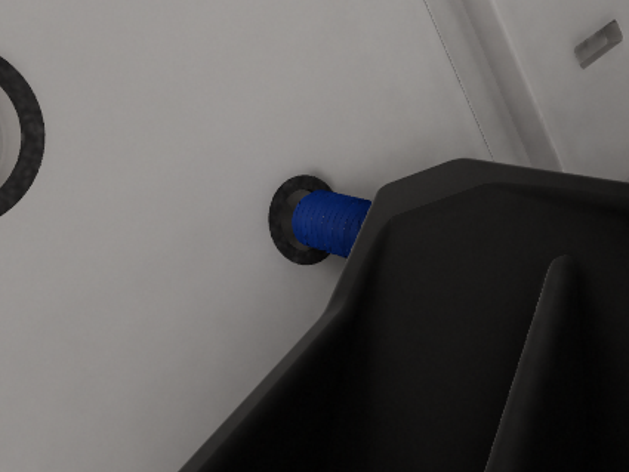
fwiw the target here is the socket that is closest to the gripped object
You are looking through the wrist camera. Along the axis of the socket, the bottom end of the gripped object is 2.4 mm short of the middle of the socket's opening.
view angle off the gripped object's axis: 35°
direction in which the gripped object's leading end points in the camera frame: [-0.64, -0.05, 0.77]
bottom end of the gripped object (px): (316, 218)
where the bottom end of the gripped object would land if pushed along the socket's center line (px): (306, 219)
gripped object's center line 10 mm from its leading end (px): (357, 229)
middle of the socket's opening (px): (306, 219)
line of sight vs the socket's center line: 35°
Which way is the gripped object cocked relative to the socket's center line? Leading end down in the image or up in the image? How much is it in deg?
up, 12°
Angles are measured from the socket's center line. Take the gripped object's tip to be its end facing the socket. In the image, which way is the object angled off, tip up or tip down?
Tip up
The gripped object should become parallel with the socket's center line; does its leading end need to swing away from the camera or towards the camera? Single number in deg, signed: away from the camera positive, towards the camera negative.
-3
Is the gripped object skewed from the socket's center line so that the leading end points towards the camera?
no
